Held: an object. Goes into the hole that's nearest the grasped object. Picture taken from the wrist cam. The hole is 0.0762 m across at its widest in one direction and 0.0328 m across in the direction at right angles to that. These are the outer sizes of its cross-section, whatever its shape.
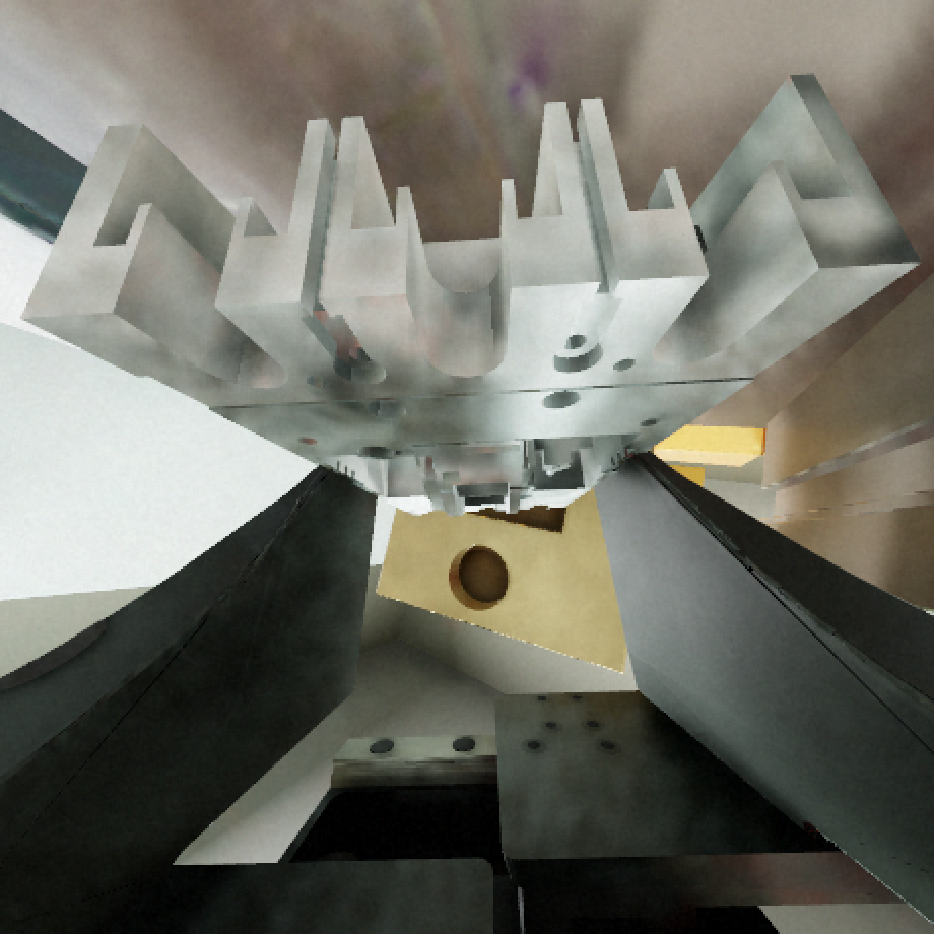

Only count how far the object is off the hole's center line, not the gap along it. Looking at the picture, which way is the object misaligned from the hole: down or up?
Up
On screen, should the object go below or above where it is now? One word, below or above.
below
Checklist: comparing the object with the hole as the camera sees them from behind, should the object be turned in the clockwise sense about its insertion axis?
Yes
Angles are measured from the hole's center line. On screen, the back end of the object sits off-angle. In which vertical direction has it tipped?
Up
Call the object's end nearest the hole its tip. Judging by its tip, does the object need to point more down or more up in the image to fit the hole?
up
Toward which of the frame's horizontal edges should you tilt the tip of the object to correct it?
Toward the top edge
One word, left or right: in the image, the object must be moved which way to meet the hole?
right
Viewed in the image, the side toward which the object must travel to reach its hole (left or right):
Right
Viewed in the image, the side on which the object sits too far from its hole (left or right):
Left
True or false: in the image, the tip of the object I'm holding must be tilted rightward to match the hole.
True
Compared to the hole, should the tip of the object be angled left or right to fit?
Right.
